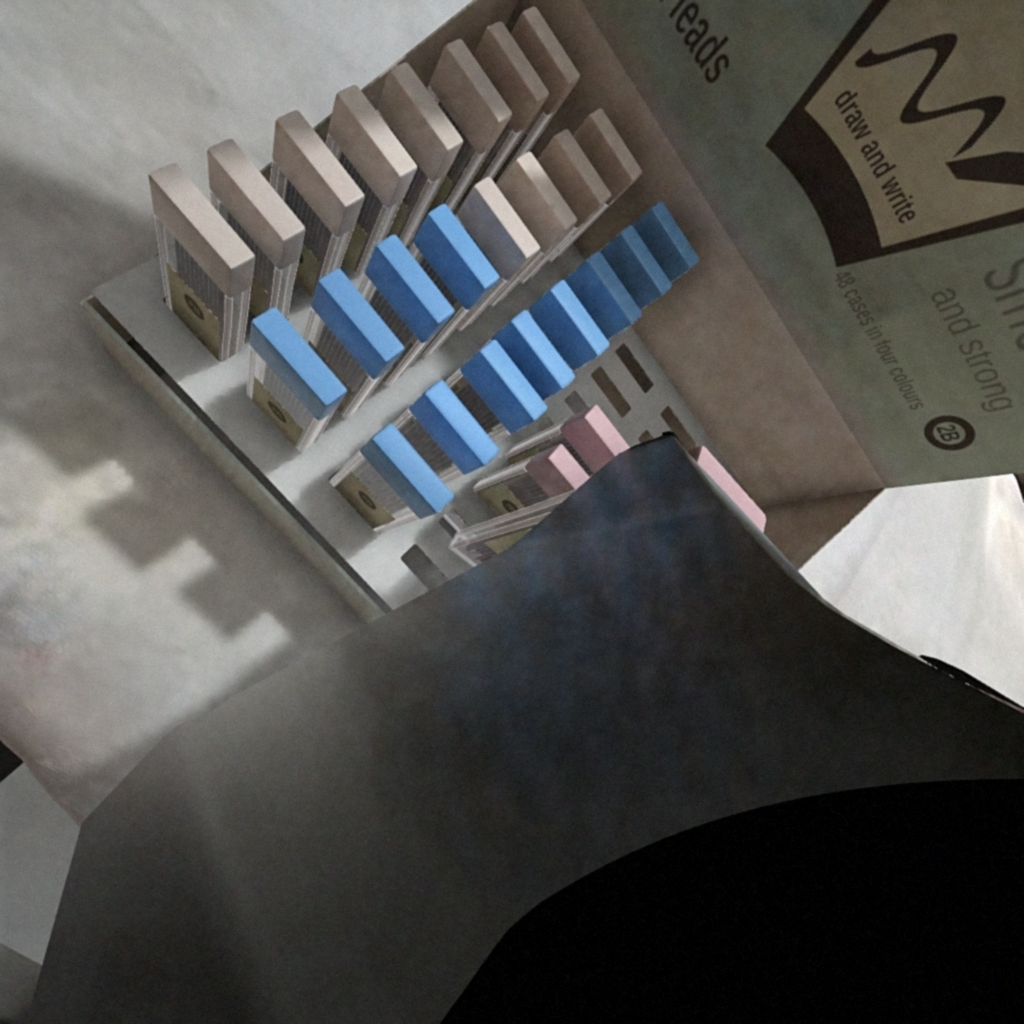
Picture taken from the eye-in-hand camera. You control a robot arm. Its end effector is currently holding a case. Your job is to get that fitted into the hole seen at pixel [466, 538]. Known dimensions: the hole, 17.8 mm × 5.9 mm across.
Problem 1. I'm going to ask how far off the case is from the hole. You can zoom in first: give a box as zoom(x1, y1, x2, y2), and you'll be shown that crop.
zoom(370, 450, 540, 620)
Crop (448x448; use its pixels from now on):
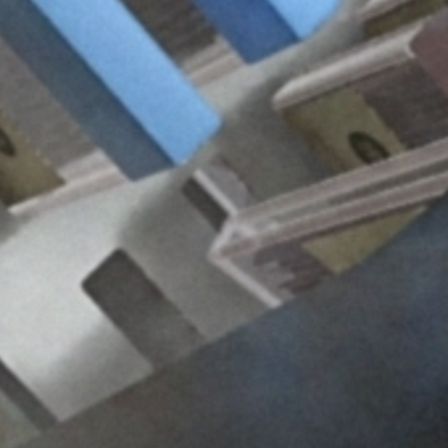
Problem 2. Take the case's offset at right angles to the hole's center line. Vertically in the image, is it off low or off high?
Low
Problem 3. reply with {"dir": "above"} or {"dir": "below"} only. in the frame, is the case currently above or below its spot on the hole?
{"dir": "below"}
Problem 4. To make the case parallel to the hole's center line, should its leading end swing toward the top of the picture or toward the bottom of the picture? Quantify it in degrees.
up, 4 deg
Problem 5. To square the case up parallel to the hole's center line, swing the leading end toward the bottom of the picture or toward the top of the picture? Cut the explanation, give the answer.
up
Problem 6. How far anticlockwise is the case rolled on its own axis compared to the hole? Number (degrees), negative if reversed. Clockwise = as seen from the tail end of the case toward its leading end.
12
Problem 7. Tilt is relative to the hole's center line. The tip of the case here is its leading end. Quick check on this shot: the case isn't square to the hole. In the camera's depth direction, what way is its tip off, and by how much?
Toward the camera, 9°
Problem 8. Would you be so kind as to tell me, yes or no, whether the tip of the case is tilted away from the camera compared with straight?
No
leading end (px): (283, 289)
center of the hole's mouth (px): (254, 233)
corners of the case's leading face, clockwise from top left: (227, 212), (360, 319), (337, 365), (201, 258)
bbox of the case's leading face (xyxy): [201, 212, 360, 365]
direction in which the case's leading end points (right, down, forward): [-0.59, 0.21, 0.78]
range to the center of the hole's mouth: 14.9 cm
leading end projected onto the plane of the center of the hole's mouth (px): (259, 292)
